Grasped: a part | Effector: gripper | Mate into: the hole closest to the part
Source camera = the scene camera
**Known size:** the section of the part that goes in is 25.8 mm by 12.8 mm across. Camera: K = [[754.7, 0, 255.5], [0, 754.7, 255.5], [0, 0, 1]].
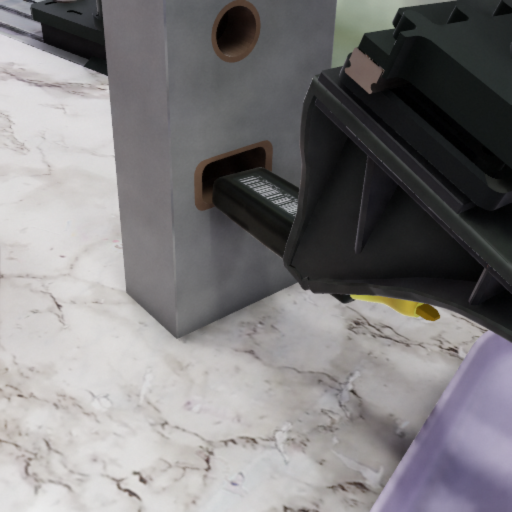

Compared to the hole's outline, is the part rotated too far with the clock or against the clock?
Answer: with
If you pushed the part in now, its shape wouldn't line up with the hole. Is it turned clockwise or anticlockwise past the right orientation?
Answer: It's turned clockwise past it.
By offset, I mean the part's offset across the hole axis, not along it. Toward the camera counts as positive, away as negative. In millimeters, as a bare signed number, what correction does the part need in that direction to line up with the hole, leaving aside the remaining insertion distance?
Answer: 1.9
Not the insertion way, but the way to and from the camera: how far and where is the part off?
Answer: 1.9 mm too far from the camera
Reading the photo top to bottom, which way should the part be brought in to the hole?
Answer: Toward the top
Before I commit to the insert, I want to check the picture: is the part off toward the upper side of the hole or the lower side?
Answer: It's off toward the lower side in the picture.
